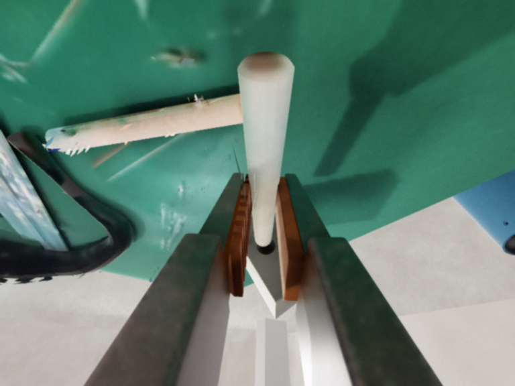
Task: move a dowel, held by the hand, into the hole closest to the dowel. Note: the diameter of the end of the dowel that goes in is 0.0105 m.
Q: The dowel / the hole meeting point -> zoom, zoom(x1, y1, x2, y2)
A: zoom(230, 180, 330, 280)
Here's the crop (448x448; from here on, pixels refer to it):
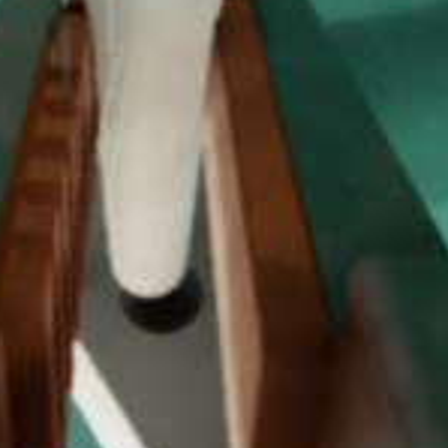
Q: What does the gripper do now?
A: Swing the dowel's tail end 2° left and 12° away from the camera, pivoting on its leading end. Move the dowel 2 mm right. Then push it straight in.
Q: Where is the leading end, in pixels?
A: (148, 261)
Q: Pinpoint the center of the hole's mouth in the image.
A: (161, 295)
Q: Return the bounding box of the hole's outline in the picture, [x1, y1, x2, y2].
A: [123, 261, 200, 332]
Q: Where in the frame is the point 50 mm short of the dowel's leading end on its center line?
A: (151, 76)
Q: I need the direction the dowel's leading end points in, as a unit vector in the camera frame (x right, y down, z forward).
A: [0.02, 0.54, 0.84]
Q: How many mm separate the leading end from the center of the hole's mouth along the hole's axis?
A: 9 mm
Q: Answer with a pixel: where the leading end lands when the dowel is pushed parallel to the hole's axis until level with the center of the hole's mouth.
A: (151, 294)
